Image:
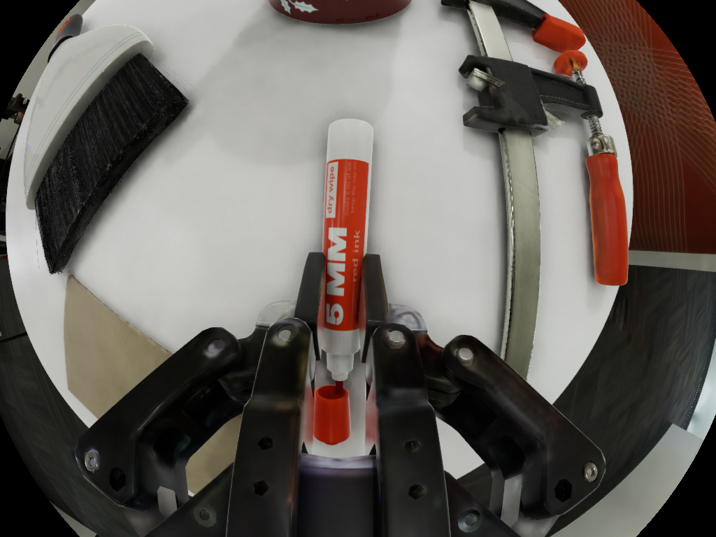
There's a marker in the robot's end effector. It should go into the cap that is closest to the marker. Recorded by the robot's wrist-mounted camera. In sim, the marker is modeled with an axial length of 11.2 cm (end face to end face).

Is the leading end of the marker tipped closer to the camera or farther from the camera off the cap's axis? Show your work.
If it were straight, the marker would be seen about 60° from end-on
It's seen about 58° from end-on
Its tail end leans 60 - 58 = 2° closer to the camera, so its leading end points farther from the camera
Answer: farther
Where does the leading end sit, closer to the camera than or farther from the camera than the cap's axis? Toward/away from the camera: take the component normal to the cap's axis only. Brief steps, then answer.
Leading end at (339, 388), cap at (331, 392)
Gap along the axis ≈ 0.6 mm
Pushed straight in, it lands at (339, 390)
Its miss has a component of 2.3 px farther from the camera
Scale that way ≈ 1.12 px/mm
Offset = 2.3 / 1.12 = 2.1 mm
Answer: farther
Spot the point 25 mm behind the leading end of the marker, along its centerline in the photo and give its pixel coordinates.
(340, 337)
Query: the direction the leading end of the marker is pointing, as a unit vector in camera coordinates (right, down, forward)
[-0.05, 0.99, 0.11]
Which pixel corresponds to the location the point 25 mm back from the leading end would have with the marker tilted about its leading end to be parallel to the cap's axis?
(340, 337)
